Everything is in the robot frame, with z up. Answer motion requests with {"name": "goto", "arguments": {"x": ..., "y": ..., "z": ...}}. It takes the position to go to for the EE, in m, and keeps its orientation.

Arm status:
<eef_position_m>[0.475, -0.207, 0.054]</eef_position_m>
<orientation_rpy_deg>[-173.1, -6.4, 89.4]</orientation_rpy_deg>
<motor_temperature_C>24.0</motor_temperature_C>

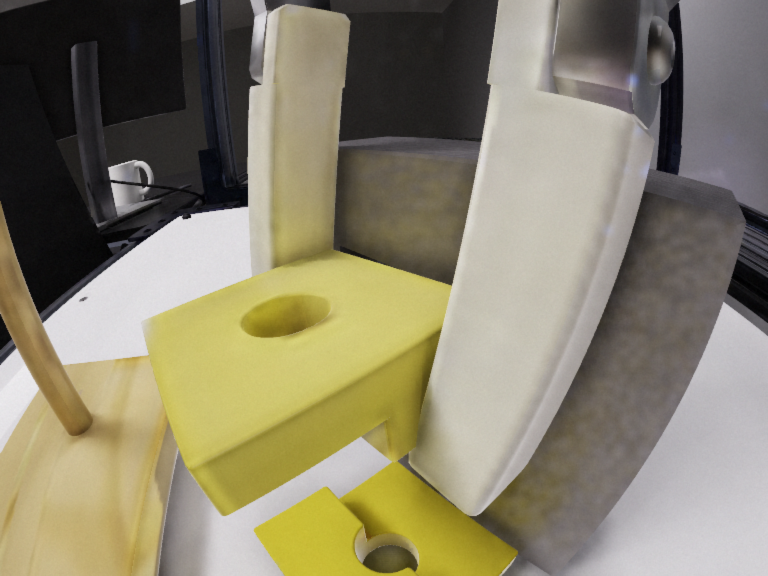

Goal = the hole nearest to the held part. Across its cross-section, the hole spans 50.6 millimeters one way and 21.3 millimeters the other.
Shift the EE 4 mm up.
{"name": "goto", "arguments": {"x": 0.475, "y": -0.207, "z": 0.058}}
